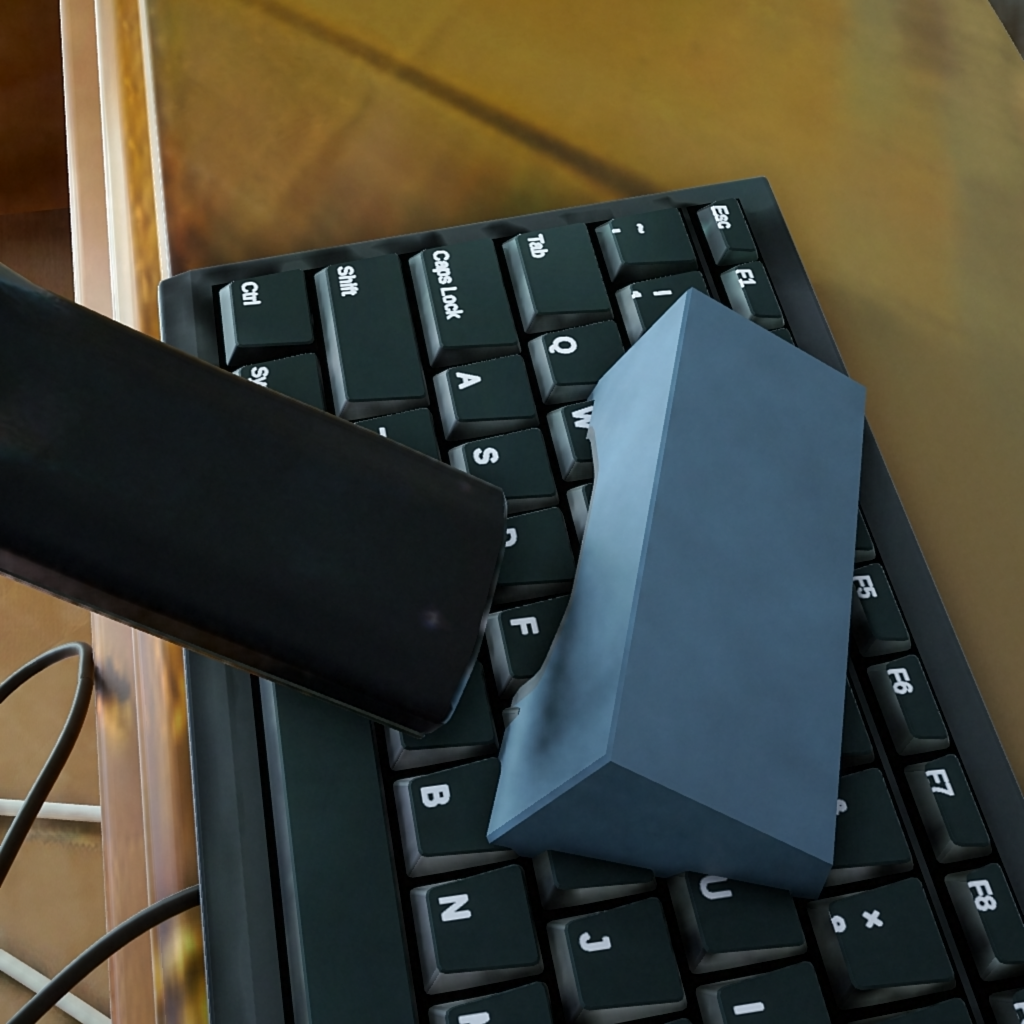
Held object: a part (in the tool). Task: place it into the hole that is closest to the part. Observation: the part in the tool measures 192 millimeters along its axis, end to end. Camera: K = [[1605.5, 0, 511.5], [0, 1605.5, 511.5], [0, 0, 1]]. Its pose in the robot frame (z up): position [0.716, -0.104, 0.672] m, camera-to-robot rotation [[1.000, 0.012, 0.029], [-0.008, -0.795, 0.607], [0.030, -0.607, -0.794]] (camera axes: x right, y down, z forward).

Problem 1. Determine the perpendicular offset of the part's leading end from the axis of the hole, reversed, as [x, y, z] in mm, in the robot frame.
[2.2, 20.8, -4.0]
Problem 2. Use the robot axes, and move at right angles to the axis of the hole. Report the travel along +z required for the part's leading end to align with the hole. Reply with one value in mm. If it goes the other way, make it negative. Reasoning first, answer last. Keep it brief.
Move toward the bottom of the picture ≈ -14.0 mm, along [-0.44, -0.73, -0.53]
Move to the far side ≈ 16.1 mm, along [-0.24, 0.66, -0.71]
z: -14.0 × -0.53 + 16.1 × -0.71 = -4.0 mm
=> -4.0
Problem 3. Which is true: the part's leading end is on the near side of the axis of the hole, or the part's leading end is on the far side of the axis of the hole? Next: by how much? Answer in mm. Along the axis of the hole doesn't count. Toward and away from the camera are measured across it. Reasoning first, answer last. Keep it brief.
Leading end at (484, 602), hole at (558, 547)
Gap along the axis ≈ 12.6 mm
Pushed straight in, it lands at (549, 634)
Its miss has a component of 30.5 px to the near side
Scale that way ≈ 1.9 px/mm
Offset = 30.5 / 1.9 = 16.1 mm
=> near side, 16.1 mm
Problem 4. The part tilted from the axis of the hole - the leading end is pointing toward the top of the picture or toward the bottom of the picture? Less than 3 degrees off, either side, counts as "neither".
neither
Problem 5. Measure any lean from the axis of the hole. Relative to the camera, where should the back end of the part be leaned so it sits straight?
Toward the camera
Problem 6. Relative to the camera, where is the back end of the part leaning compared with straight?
Away from the camera
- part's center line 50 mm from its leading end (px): (203, 477)
